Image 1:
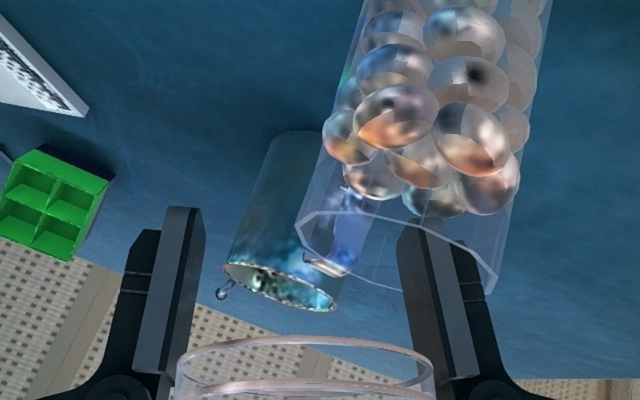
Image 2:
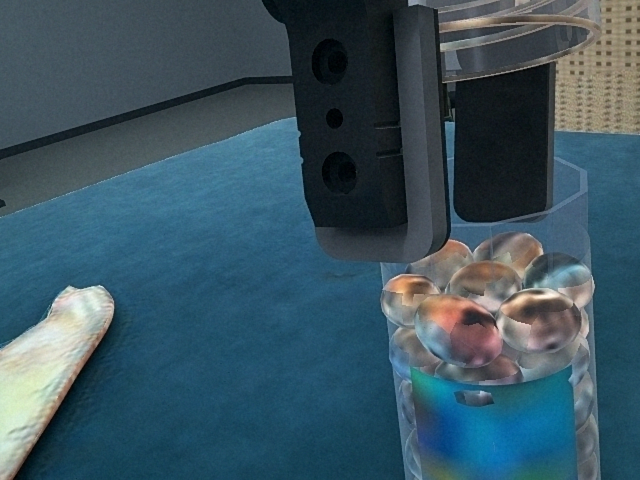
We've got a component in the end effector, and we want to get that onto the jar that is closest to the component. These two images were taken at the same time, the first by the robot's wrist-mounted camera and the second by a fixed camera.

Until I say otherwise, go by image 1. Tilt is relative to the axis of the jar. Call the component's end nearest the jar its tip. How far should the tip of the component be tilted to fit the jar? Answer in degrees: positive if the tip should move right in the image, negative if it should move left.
+17°
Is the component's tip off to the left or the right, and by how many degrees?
The left, 17°
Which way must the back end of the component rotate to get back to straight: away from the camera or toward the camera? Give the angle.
Away from the camera, 6°
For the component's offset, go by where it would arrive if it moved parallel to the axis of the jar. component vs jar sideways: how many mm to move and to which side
12 mm, right
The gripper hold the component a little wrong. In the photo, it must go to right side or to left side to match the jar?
Right side
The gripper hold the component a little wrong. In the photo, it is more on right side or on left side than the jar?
Left side
